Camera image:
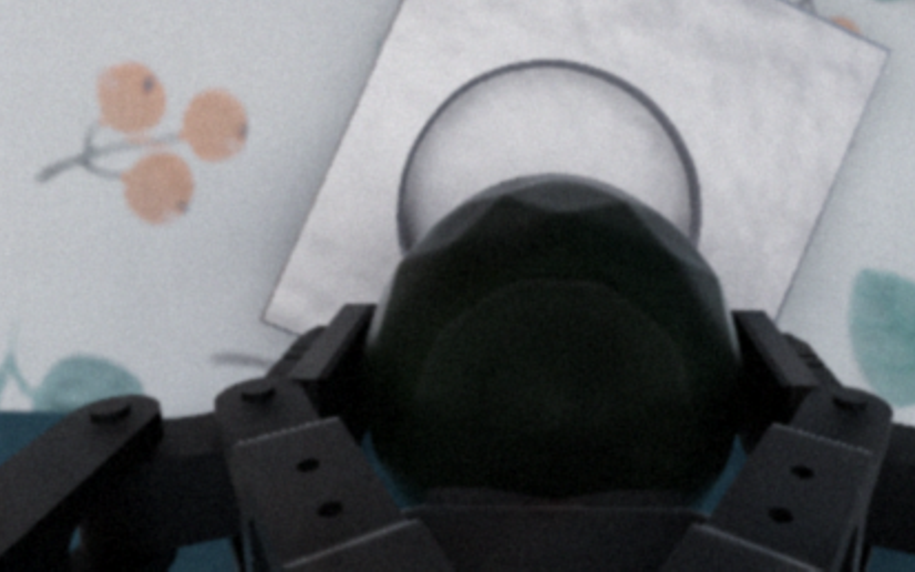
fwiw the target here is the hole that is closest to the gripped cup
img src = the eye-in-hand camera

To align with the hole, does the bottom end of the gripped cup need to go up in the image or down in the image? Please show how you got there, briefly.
Leading end at [553, 327], hole at [551, 213]
Gap along the axis ≈ 6.3 mm
Pushed straight in, it lands at [551, 323]
Its miss has a component of 110.2 px down in the image
Scale that way ≈ 3.81 px/mm
Offset = 110.2 / 3.81 = 28.9 mm
Answer: Up
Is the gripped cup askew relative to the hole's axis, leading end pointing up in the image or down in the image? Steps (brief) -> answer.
Leading end at [553, 327]
50 mm back along its center line: [554, 383]
If it were straight, that would be at [575, 374]
The difference has a component of 8.5 px down in the image
At about 5.45 px/mm, that's 8.5 / 5.45 = 1.6 mm
Its rear end leans asin(1.6 / 50) = 2° that way, so its leading end points up in the image
Answer: Up
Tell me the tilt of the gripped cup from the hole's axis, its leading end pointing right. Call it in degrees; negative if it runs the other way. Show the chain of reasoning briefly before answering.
Leading end at [553, 327]
50 mm back along its center line: [554, 383]
If it were straight, that would be at [575, 374]
The difference has a component of 20.8 px left
At about 5.44 px/mm, that's 20.8 / 5.44 = 3.8 mm
Its rear end leans asin(3.8 / 50) = 4° that way, so its leading end points right
Answer: 4
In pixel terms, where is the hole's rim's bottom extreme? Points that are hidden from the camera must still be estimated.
[551, 367]
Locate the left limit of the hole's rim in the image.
[394, 213]
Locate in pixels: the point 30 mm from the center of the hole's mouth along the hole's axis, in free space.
[561, 214]
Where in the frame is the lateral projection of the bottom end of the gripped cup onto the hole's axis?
[553, 213]
